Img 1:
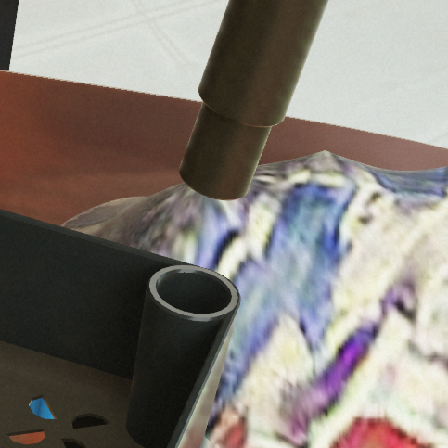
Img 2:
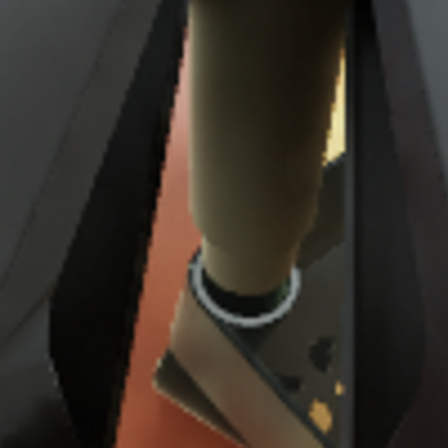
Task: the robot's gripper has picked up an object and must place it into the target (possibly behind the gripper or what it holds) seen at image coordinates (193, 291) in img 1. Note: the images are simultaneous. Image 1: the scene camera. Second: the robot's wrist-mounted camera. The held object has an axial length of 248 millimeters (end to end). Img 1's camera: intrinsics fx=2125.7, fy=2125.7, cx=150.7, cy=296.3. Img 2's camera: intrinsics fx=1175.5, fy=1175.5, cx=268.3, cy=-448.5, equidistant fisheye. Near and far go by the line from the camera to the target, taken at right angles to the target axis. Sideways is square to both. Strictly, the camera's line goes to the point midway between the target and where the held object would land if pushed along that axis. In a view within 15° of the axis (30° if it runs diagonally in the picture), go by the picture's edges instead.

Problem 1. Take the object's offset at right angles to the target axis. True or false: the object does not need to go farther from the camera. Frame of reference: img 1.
True
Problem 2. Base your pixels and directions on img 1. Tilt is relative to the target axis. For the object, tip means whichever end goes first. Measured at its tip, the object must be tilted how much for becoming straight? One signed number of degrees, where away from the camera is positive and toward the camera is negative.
+4°
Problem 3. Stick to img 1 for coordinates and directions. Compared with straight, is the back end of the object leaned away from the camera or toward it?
Away from the camera
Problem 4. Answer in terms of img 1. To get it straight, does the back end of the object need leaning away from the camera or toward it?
Toward the camera
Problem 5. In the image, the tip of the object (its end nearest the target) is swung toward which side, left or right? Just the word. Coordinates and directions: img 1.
left
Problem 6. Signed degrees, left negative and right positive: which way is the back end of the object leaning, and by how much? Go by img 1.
+7°
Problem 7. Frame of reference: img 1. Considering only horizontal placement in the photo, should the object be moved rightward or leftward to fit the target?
It should be moved rightward.
